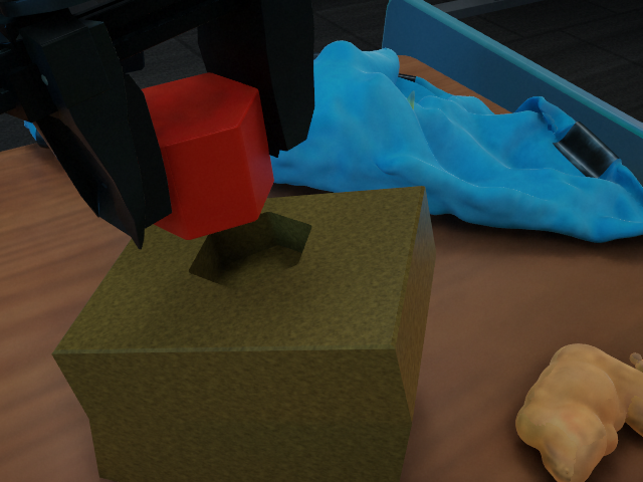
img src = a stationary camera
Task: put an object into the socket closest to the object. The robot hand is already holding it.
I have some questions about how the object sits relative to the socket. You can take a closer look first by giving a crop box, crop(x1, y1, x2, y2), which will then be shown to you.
crop(60, 20, 410, 370)
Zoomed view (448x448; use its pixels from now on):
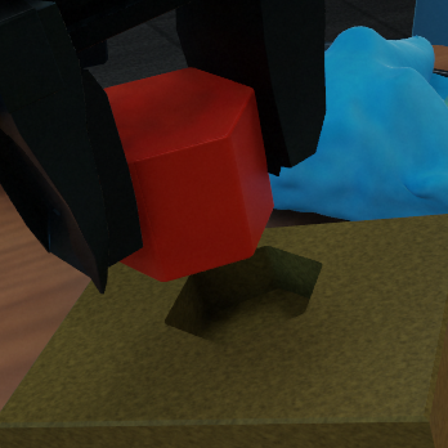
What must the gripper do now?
Swing the object's back end 5° left and 6° to the far side, pivoting on its leading end. Shift the object 6 mm right and 4 mm to the far side. Then slide it straight in.
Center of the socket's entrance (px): (244, 292)
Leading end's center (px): (189, 229)
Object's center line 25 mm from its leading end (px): (162, 117)
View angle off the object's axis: 56°
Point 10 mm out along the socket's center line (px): (231, 254)
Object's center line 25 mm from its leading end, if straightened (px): (148, 115)
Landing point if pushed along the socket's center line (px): (219, 311)
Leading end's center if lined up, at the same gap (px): (216, 211)
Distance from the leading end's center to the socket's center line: 7 mm
